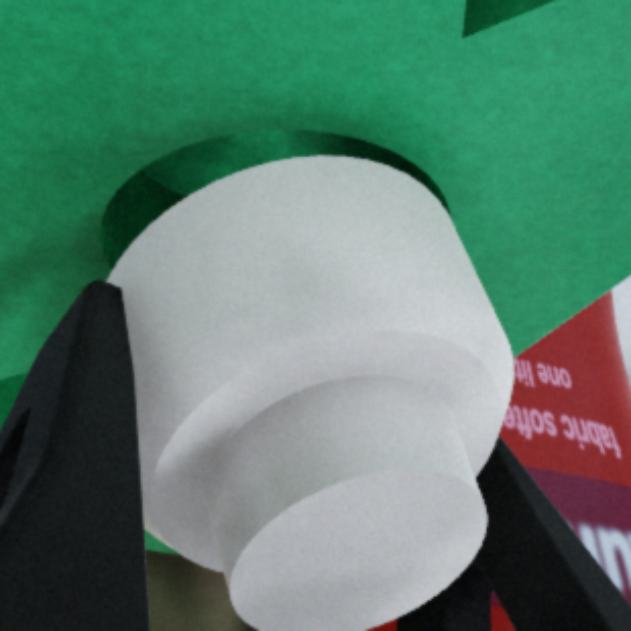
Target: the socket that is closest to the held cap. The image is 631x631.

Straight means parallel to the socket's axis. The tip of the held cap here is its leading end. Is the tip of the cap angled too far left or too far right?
Too far left

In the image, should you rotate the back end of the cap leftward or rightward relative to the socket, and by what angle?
Leftward, 13°

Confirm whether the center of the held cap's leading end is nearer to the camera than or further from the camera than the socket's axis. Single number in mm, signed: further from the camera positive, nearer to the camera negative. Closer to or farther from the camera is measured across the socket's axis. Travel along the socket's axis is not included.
-7

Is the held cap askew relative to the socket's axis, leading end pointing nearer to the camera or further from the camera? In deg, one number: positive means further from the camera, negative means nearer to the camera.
+13

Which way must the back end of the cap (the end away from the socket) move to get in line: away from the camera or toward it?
Away from the camera

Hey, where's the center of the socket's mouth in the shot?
[274, 240]

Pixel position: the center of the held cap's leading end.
[279, 307]

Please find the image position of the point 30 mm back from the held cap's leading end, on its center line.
[348, 529]

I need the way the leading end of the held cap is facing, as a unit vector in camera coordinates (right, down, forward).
[-0.21, -0.56, 0.81]

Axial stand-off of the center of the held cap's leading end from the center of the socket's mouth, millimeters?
14 mm

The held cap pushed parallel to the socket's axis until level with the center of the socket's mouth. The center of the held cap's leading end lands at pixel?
[278, 212]

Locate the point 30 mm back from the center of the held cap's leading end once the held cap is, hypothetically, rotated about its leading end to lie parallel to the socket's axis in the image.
[283, 567]

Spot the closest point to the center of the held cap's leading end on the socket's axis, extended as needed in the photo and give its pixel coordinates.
[275, 333]
